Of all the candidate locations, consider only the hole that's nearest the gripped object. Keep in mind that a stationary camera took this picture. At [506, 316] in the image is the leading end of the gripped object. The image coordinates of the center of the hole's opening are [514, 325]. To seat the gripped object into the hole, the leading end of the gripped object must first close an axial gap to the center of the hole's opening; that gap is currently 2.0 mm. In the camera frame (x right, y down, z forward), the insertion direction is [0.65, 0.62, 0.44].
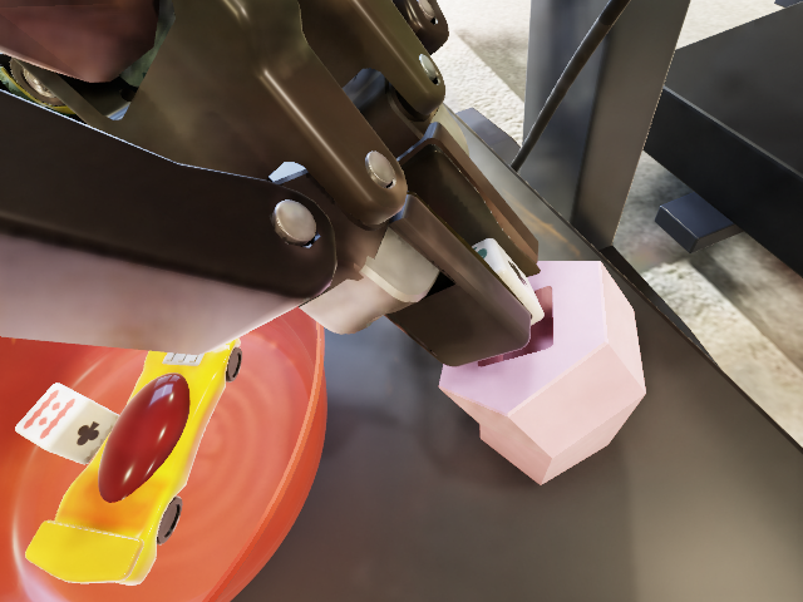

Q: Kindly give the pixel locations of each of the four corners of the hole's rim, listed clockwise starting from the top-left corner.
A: [484, 309], [554, 283], [553, 347], [475, 368]
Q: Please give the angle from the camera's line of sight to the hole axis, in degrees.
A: 52 degrees
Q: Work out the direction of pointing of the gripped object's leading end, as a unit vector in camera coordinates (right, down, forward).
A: [0.66, 0.62, 0.43]
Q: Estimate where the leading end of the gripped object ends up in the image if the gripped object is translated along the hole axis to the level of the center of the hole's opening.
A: [511, 321]
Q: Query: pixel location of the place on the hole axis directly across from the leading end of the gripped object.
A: [509, 320]
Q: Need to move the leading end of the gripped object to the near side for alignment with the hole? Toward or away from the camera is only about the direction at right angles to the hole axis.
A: Yes
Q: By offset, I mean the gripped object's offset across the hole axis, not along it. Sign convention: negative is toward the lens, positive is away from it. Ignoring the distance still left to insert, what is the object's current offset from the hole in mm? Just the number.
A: 2.1
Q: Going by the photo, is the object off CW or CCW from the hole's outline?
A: It's off 18° CCW.
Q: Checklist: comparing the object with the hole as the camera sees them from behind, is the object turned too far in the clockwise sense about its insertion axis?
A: No
